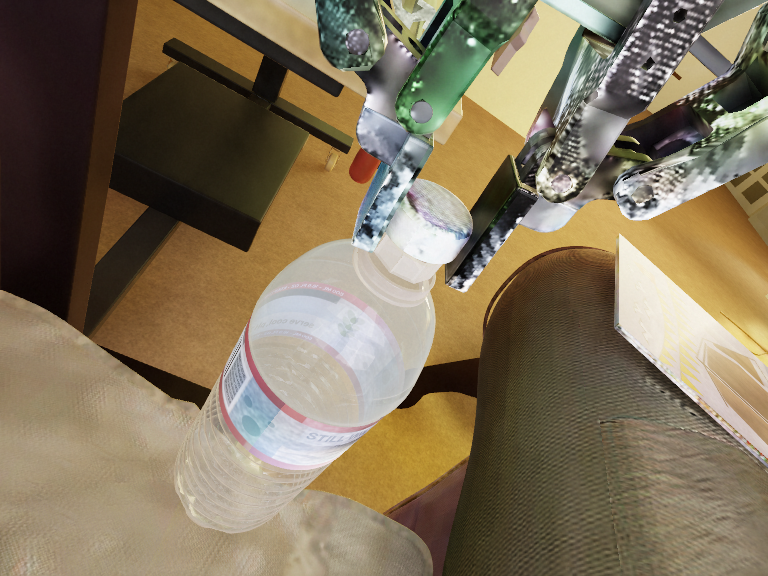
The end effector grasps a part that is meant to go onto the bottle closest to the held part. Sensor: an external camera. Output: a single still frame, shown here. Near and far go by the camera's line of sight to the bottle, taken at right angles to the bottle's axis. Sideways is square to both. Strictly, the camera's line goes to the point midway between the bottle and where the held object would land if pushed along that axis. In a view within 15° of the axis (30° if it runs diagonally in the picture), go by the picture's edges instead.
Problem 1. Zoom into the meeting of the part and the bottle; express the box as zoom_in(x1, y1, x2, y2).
zoom_in(360, 170, 470, 280)
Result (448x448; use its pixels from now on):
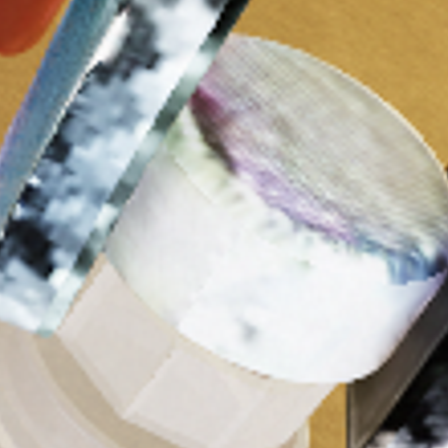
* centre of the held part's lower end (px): (243, 252)
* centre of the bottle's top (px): (227, 287)
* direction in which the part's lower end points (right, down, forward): [-0.42, 0.64, 0.64]
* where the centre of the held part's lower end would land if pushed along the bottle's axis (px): (231, 267)
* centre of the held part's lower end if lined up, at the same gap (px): (239, 271)

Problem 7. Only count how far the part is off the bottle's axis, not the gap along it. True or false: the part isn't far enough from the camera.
False

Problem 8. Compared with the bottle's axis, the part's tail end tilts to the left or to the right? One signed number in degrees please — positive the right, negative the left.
-3.7

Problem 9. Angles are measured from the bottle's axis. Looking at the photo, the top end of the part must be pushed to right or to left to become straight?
right

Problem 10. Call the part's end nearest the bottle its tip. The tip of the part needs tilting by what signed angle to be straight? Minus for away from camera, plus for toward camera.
+2.3°

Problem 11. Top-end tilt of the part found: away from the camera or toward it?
The top end is tilted 2.3° toward the camera.
